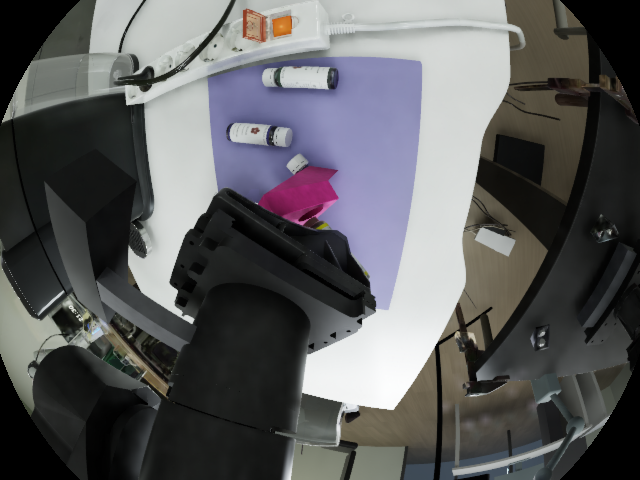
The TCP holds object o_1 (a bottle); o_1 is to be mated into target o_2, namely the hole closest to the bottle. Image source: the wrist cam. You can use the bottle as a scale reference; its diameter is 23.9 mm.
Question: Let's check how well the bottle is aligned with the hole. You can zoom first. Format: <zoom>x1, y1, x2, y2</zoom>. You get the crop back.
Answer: <zoom>230, 170, 330, 270</zoom>
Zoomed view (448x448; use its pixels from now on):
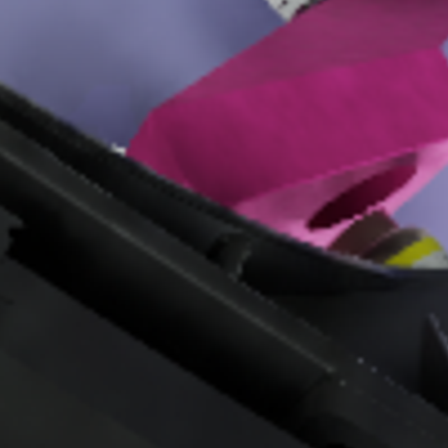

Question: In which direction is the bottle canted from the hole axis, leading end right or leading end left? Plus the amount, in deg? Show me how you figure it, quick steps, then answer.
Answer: Leading end at (353, 234)
10 mm back along its center line: (384, 273)
If it were straight, that would be at (377, 279)
The difference has a component of 8.9 px right
At about 5.18 px/mm, that's 8.9 / 5.18 = 1.7 mm
Its rear end leans asin(1.7 / 10) = 10° that way, so its leading end points left
Answer: left, 10 deg
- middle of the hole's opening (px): (362, 198)
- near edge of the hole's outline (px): (355, 184)
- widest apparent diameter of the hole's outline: 127 px
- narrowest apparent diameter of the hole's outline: 29 px
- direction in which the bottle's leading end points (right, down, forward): [-0.62, -0.77, 0.16]
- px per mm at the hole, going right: 5.0
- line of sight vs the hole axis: 77 deg
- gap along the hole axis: 6.9 mm
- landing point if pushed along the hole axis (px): (336, 204)
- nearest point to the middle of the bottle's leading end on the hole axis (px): (378, 227)
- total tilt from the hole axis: 10 deg
